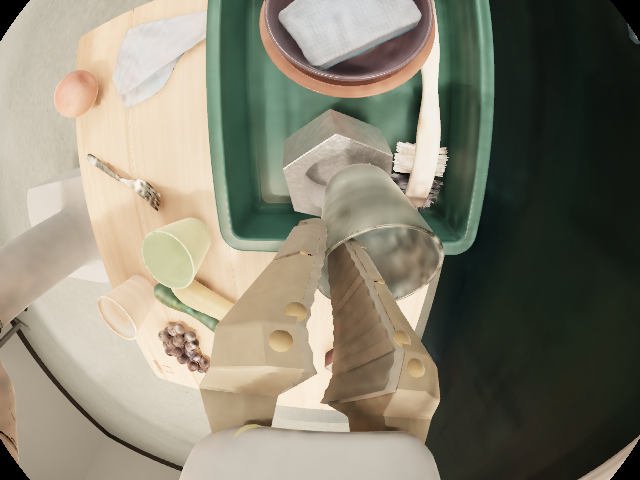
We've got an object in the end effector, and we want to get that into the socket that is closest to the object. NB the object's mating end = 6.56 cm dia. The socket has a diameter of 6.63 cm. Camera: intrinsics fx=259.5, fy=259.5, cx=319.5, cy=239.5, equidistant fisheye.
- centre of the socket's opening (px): [340, 185]
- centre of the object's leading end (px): [358, 192]
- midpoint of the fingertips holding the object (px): [321, 241]
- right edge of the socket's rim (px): [377, 177]
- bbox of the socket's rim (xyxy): [302, 154, 377, 210]
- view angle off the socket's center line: 43 degrees
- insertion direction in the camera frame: [-0.08, -0.81, 0.58]
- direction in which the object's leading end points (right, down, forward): [-0.06, -0.72, 0.69]
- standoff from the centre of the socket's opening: 17.3 mm
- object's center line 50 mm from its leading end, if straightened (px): [371, 243]
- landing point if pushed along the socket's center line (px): [355, 178]
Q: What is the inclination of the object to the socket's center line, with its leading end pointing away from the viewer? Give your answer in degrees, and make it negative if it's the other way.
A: 8
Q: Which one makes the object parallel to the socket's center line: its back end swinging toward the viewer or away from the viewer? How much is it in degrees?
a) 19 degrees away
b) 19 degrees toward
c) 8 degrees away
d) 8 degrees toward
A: c
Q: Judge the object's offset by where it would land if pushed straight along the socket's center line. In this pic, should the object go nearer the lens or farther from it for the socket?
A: Farther
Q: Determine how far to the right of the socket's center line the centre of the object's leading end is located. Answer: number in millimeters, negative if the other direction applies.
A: 13.8
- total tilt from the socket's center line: 8 degrees
